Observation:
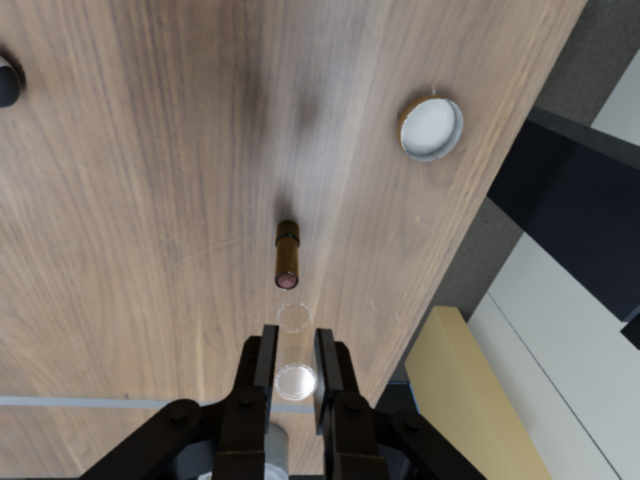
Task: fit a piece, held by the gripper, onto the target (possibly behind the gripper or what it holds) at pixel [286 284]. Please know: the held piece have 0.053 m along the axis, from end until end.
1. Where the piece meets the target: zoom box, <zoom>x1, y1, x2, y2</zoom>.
<zoom>210, 230, 360, 380</zoom>
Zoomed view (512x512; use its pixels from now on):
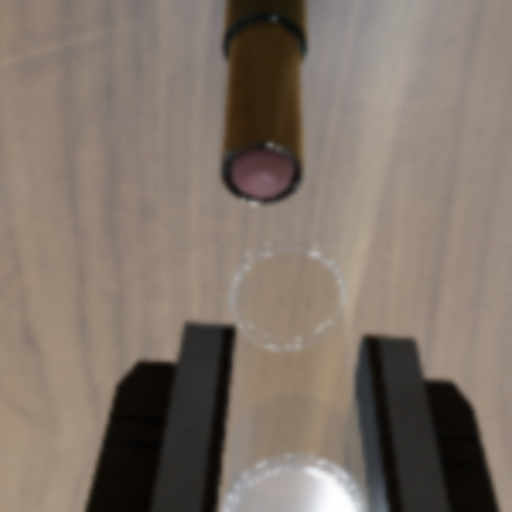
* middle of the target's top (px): (262, 186)
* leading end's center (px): (287, 289)
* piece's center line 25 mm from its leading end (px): (290, 381)
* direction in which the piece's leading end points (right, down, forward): [-0.09, -0.28, 0.96]
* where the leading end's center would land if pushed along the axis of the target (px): (287, 175)
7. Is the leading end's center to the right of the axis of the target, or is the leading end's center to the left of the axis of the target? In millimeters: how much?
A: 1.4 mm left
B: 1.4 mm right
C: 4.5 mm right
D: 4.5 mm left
C
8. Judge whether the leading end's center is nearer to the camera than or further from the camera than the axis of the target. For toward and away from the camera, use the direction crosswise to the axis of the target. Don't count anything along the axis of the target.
nearer
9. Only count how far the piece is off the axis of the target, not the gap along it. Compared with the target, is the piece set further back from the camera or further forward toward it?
Further forward
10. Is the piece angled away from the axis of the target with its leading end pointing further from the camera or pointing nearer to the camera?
further
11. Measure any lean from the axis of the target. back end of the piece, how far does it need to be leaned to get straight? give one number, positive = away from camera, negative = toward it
+19°
